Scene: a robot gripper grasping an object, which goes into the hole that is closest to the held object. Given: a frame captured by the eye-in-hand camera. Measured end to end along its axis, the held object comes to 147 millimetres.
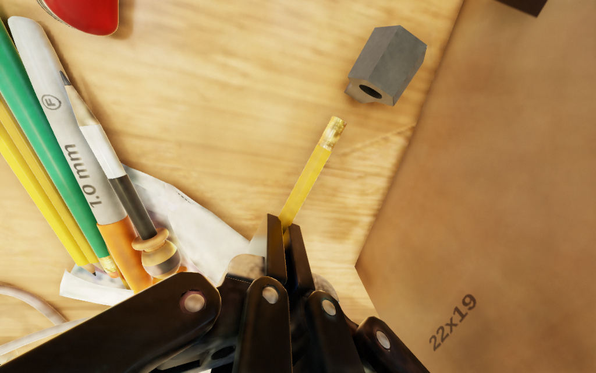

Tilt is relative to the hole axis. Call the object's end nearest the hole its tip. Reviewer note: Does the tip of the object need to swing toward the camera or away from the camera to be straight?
The tip needs to swing 6.1° toward the camera.

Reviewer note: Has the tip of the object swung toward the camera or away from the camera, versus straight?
The tip has swung 6.1° away from the camera.

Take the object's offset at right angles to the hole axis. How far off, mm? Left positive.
4.8 mm

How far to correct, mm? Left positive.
-4.8 mm

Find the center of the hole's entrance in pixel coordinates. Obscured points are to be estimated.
[370, 92]

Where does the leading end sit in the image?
[340, 120]

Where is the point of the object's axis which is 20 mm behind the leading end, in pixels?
[317, 161]

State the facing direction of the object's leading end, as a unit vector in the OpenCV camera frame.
[0.47, -0.86, -0.20]

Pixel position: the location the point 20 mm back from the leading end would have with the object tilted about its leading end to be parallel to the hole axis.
[316, 160]

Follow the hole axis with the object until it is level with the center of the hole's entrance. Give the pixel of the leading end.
[360, 86]
